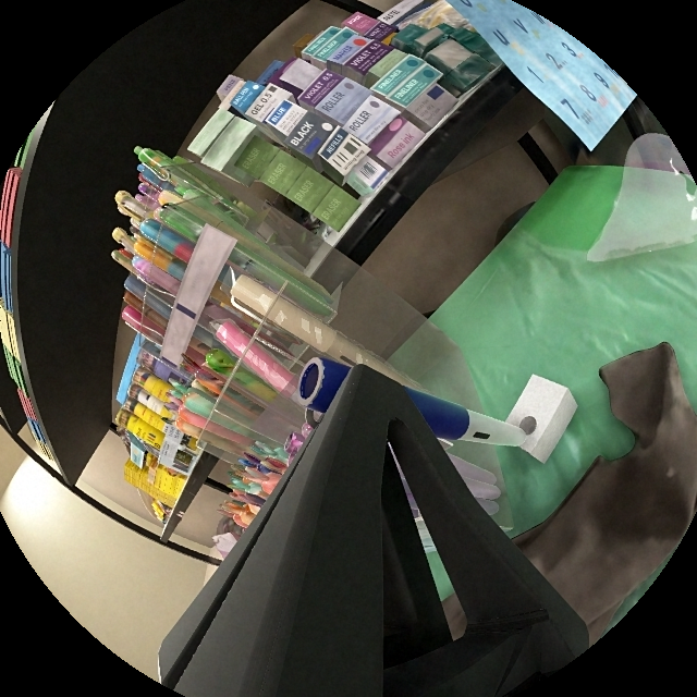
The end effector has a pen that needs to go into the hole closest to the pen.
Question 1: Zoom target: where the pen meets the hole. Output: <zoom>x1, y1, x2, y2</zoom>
<zoom>460, 370, 570, 480</zoom>
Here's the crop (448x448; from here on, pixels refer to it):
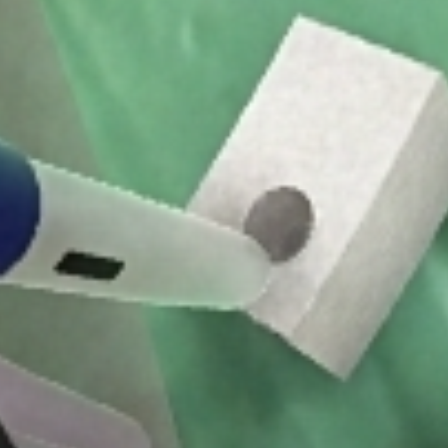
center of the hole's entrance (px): [277, 225]
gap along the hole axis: 0.0029 m
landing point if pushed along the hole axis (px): [252, 279]
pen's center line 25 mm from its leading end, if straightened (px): [175, 221]
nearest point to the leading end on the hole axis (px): [271, 219]
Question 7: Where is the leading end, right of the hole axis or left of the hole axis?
left
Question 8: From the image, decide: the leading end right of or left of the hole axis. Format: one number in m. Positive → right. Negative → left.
-0.0074
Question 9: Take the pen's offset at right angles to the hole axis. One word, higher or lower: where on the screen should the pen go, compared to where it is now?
higher
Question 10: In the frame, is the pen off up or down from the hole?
down
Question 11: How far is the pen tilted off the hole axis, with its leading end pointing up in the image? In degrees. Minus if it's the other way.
+14
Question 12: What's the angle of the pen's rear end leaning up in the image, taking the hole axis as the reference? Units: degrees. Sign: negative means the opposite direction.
-14
